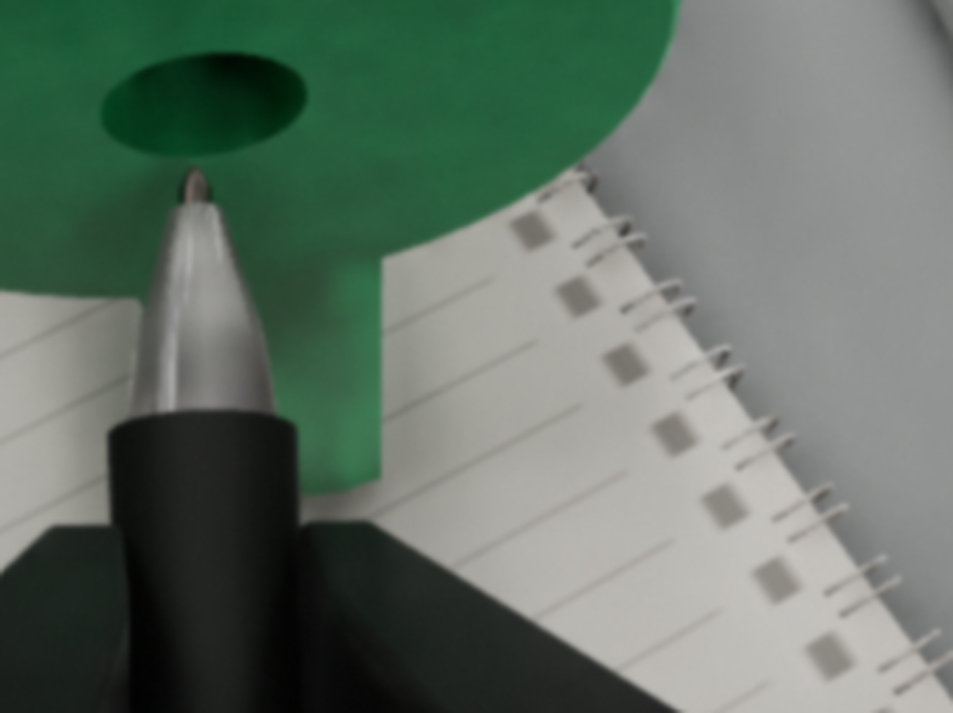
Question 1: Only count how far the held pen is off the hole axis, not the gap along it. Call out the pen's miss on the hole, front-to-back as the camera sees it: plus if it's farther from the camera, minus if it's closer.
+5.3 mm
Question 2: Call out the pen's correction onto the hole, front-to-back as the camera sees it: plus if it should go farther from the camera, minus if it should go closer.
-5.3 mm
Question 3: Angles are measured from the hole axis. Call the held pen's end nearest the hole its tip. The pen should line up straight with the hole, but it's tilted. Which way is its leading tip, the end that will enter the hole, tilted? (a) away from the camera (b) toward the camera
b
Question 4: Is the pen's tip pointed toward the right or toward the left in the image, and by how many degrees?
Toward the right, 4.9°
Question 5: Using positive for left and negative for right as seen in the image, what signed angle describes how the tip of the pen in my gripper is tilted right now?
-4.9°
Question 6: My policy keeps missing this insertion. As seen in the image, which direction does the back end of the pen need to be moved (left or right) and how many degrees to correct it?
Right, 4.9 degrees
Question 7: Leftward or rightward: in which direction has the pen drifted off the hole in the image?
Leftward
